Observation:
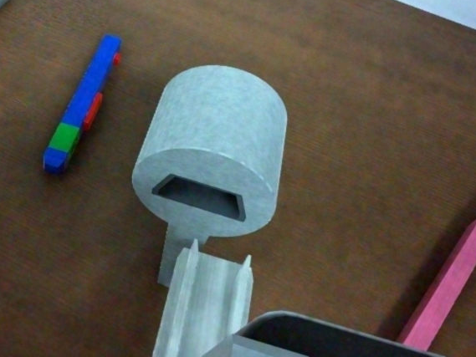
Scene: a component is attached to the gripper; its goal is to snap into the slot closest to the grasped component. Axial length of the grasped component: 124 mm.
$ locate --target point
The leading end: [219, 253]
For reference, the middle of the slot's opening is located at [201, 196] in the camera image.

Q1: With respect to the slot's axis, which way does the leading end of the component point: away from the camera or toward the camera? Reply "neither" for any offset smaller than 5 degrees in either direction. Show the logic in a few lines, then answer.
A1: If it were straight, the component would be seen about 61° from end-on
It's seen about 62° from end-on
Its rear end leans 62 - 61 = 1° away from the camera, so its leading end points toward the camera
Answer: neither
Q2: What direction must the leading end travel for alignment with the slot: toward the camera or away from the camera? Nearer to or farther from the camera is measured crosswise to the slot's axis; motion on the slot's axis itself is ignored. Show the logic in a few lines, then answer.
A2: Leading end at [219, 253], slot at [201, 196]
Gap along the axis ≈ 12.5 mm
Pushed straight in, it lands at [225, 226]
Its miss has a component of 23.0 px away from the camera
Scale that way ≈ 1.42 px/mm
Offset = 23.0 / 1.42 = 16.2 mm
Answer: toward
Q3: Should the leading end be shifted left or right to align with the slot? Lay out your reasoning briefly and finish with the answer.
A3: Leading end at [219, 253], slot at [201, 196]
Gap along the axis ≈ 12.5 mm
Pushed straight in, it lands at [225, 226]
Its miss has a component of 29.6 px right
Scale that way ≈ 2.6 px/mm
Offset = 29.6 / 2.6 = 11.4 mm
Answer: left
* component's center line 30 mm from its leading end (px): [204, 330]
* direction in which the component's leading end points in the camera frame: [0.25, -0.71, 0.66]
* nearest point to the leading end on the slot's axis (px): [194, 224]
